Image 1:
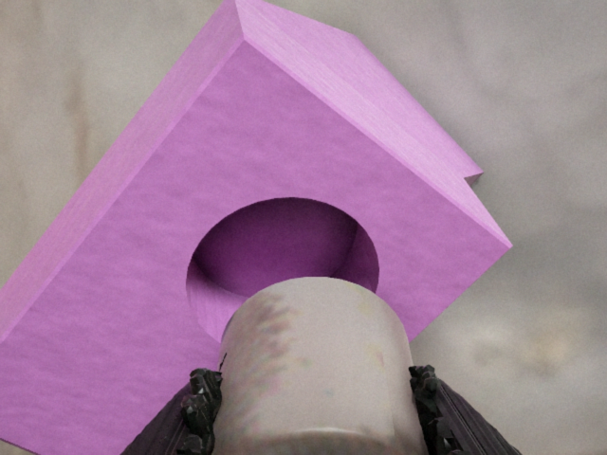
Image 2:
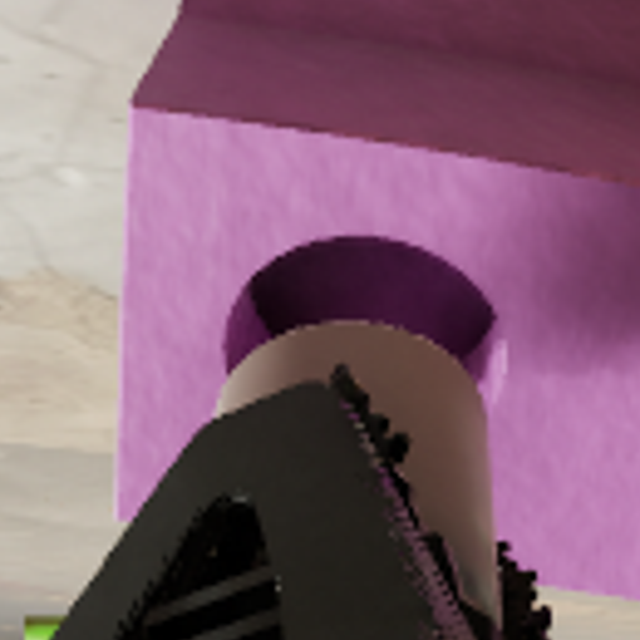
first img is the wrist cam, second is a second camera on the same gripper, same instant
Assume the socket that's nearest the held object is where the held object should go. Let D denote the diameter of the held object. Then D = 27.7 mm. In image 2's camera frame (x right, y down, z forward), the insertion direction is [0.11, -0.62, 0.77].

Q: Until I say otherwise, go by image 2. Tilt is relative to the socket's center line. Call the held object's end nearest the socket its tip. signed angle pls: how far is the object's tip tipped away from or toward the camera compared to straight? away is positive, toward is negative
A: -6°
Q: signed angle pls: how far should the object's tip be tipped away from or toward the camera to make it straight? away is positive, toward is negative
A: +6°
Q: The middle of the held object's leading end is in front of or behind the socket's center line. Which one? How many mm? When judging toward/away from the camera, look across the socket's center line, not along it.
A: In front, 3.0 mm
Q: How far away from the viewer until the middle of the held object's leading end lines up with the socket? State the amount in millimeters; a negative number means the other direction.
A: 3.0
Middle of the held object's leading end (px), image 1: (314, 351)
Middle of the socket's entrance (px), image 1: (284, 282)
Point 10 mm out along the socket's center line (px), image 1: (291, 320)
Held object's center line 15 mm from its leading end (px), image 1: (316, 426)
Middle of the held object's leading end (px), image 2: (351, 422)
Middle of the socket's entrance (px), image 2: (363, 359)
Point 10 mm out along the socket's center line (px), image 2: (356, 412)
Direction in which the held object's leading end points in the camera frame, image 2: [0.04, -0.71, 0.70]
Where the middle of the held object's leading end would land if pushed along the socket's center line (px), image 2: (363, 336)
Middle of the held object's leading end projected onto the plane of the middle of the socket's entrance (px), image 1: (299, 289)
